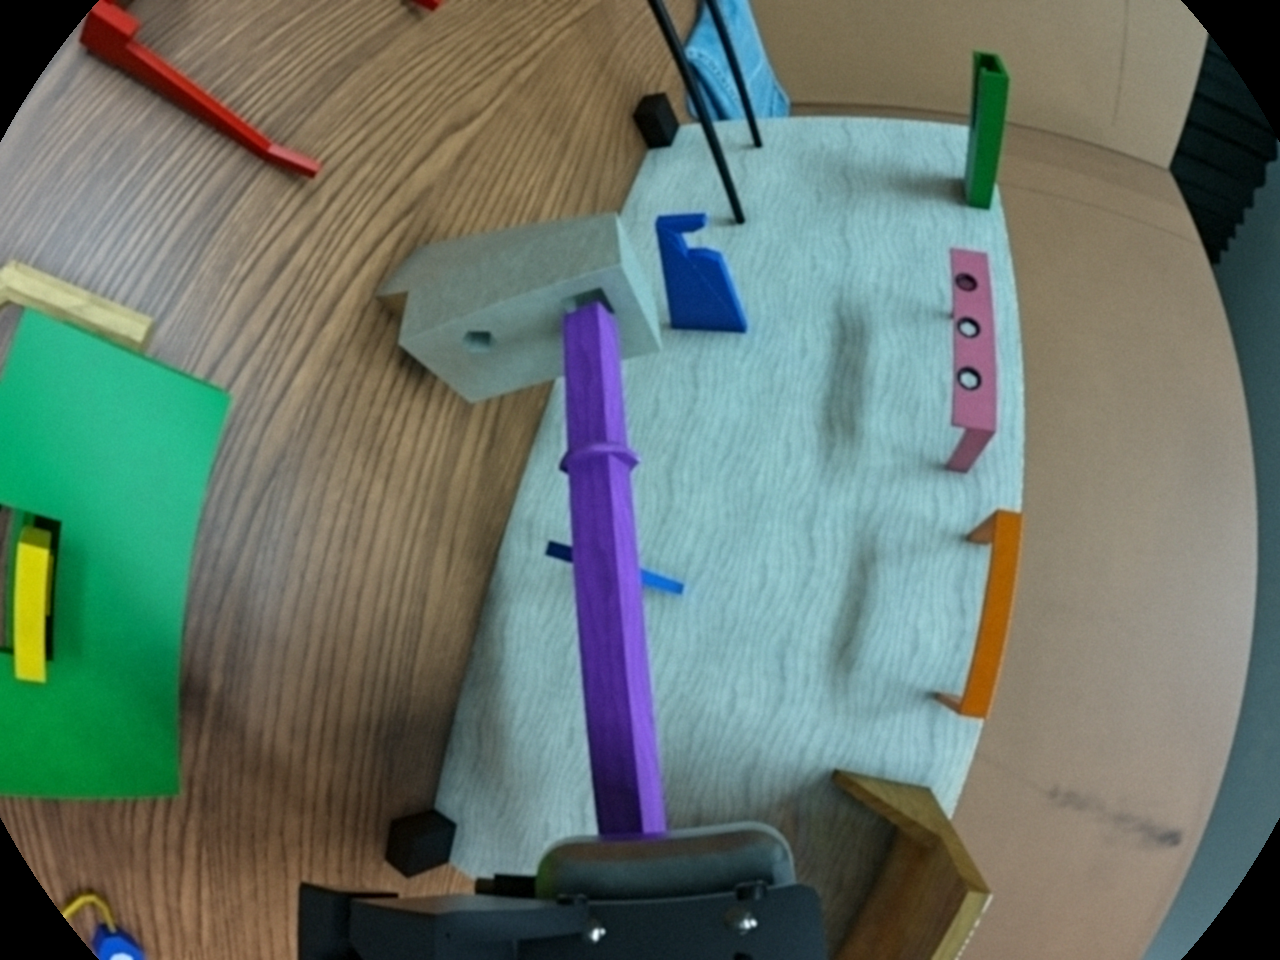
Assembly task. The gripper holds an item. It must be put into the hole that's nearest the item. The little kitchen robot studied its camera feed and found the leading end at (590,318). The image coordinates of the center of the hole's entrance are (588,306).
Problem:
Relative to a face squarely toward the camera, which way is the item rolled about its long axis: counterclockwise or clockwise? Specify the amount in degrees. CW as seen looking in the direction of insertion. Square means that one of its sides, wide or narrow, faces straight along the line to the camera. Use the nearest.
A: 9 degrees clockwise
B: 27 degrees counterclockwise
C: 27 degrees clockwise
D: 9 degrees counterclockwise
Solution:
B
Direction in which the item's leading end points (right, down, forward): [-0.09, -0.94, 0.34]
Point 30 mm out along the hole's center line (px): (592,377)

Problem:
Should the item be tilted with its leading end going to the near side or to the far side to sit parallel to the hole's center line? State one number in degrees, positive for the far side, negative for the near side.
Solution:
1
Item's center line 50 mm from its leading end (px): (598,448)
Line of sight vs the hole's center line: 48 degrees

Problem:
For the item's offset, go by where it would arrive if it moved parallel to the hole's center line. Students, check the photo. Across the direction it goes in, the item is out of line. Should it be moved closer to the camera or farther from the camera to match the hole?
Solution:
Closer

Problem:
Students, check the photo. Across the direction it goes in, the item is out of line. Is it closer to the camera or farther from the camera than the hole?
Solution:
Farther
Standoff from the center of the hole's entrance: 0.0026 m
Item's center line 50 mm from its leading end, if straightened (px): (598,446)
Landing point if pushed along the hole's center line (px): (589,312)

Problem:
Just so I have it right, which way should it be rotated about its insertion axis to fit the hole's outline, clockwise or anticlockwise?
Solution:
Clockwise
